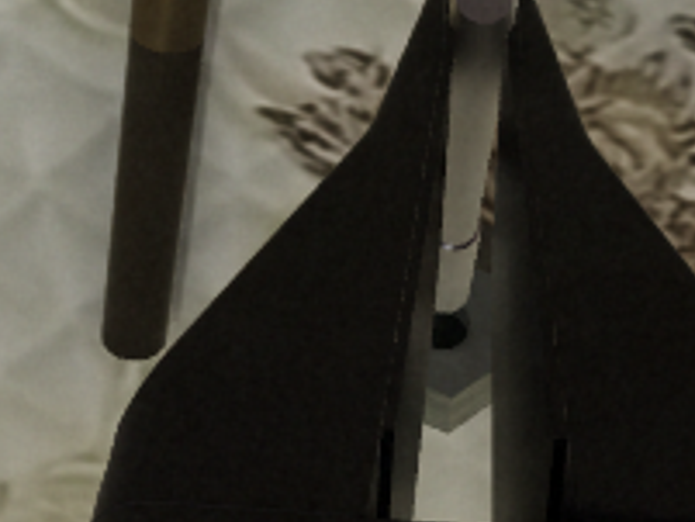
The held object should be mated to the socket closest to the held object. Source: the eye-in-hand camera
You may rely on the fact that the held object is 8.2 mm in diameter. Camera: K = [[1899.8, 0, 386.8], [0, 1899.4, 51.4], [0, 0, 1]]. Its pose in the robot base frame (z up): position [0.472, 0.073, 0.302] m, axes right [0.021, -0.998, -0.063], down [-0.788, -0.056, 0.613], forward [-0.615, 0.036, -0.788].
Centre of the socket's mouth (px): (442, 323)
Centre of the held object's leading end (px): (445, 289)
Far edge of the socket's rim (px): (444, 296)
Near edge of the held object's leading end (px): (444, 312)
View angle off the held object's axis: 11.5°
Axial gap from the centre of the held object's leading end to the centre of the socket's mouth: 21.5 mm
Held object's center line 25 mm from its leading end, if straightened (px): (448, 246)
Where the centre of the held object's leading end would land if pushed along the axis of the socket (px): (443, 321)
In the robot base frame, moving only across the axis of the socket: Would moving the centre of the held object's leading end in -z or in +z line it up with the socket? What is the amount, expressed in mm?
0.3 mm +z
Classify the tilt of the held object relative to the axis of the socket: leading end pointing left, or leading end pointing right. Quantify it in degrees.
0.8° left
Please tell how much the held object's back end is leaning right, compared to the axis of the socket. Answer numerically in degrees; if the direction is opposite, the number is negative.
+0.8
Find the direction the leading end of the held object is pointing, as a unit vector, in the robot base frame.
[-0.83, 0.01, -0.55]
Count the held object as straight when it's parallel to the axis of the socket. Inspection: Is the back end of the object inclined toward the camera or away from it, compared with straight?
The back end is inclined 4.5° toward the camera.
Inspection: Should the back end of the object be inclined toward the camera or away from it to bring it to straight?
The back end should be inclined 4.5° away from the camera.
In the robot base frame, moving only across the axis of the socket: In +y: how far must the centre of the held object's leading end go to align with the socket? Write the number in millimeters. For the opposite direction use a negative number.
+0.2
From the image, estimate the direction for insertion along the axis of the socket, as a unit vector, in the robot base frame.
[-0.87, 0.00, -0.48]
